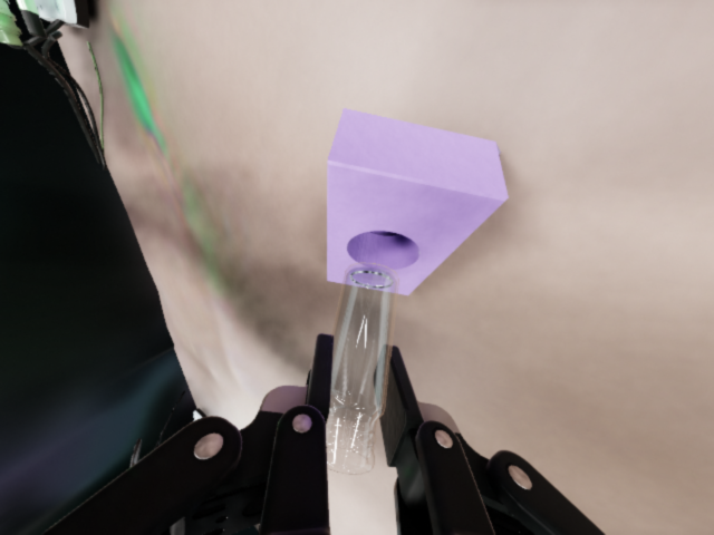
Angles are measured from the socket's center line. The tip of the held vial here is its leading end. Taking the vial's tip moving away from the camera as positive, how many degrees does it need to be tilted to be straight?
4°
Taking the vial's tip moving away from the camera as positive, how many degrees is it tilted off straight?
-4°
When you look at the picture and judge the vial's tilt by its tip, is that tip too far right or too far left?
The tip is too far right.
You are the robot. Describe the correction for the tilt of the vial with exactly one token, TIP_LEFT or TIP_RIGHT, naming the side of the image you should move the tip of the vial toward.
TIP_LEFT
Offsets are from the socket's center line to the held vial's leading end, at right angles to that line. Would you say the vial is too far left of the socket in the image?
Yes
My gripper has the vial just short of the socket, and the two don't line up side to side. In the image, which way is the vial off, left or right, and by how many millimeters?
Left, 3.5 mm
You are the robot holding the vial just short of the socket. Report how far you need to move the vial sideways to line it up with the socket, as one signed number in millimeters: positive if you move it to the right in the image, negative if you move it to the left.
+3.5 mm
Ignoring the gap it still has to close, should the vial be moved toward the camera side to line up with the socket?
Yes
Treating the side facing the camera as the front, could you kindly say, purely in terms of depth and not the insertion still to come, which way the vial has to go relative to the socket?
Toward the front
